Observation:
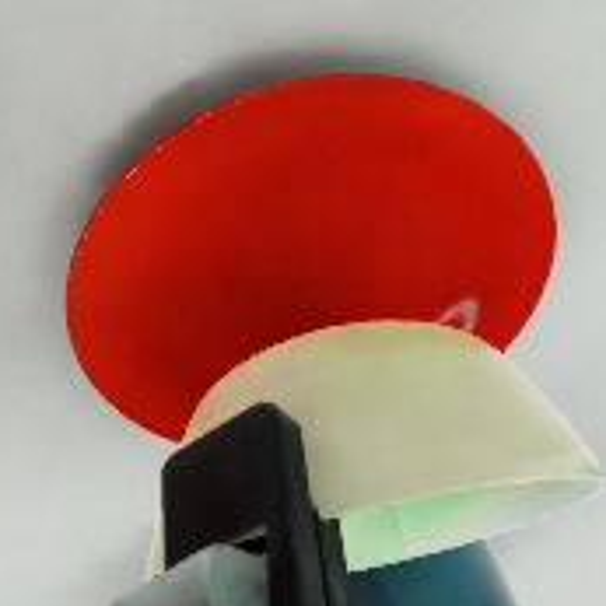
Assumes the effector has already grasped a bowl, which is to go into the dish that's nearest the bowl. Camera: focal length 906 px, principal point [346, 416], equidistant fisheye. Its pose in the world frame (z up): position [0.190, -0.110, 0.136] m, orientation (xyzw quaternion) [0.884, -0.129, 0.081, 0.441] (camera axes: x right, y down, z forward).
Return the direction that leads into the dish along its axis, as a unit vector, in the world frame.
[0.00, 0.00, -1.00]
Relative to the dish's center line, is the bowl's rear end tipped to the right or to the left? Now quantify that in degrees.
left, 6°
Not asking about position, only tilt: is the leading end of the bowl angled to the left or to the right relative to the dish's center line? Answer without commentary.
right
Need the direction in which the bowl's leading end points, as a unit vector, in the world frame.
[0.09, 0.37, -0.92]
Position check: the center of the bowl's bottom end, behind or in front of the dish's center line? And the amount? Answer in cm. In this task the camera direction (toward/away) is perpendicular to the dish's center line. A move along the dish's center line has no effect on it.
in front, 0.03 cm
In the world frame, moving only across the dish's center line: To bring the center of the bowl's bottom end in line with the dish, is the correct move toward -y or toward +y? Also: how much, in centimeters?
-y, 0.03 cm
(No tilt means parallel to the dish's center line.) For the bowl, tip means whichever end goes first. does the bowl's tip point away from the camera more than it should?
no
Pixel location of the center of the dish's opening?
[315, 297]
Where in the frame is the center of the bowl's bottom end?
[336, 353]
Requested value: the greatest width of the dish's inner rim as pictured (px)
437 px
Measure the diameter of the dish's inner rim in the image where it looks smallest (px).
312 px
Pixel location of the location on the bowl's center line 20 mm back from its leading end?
[359, 457]
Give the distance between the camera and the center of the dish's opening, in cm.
17.8 cm
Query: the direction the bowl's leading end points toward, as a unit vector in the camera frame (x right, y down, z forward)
[-0.21, -0.94, 0.26]
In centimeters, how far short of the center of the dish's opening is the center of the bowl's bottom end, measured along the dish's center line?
1.58 cm
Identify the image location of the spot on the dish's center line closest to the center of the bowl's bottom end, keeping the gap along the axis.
[335, 355]
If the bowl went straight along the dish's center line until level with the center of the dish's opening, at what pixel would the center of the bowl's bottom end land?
[316, 296]
